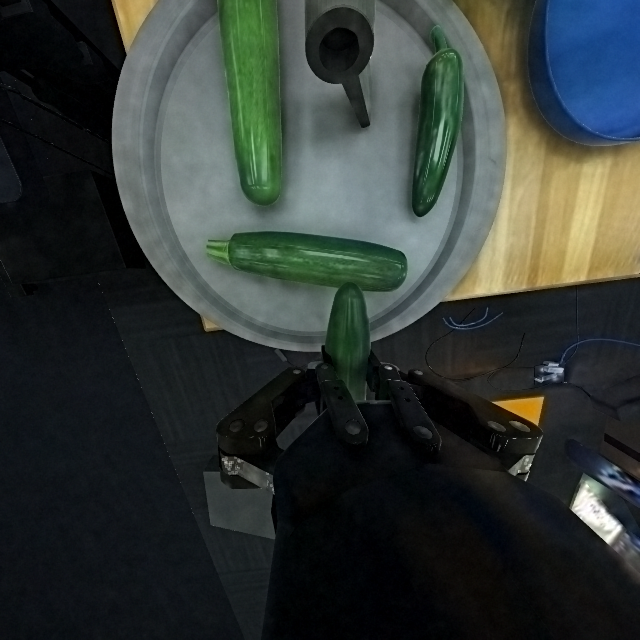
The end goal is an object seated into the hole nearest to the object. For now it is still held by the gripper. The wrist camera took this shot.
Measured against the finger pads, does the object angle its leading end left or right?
Left

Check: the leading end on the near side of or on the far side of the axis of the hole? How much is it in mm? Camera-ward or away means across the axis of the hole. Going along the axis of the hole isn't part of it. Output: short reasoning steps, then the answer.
Leading end at (350, 281), hole at (339, 52)
Gap along the axis ≈ 133.5 mm
Pushed straight in, it lands at (358, 52)
Its miss has a component of 3.4 px to the far side
Scale that way ≈ 1.88 px/mm
Offset = 3.4 / 1.88 = 1.8 mm
So: Far side, 1.8 mm

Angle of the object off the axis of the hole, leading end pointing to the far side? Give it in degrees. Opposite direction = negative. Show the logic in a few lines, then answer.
If it were straight, the object would be seen about 93° from end-on
It's seen about 93° from end-on
Its back end leans 93 - 93 = 0°
So: 0

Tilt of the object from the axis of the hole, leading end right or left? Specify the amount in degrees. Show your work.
Leading end at (350, 281)
50 mm back along its center line: (348, 342)
If it were straight, that would be at (347, 343)
The difference has a component of 0.2 px right
At about 1.22 px/mm, that's 0.2 / 1.22 = 0.2 mm
Its back end leans asin(0.2 / 50) = 0° that way
So: 0°
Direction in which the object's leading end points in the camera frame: [-0.01, -0.97, -0.25]
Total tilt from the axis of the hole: 0°
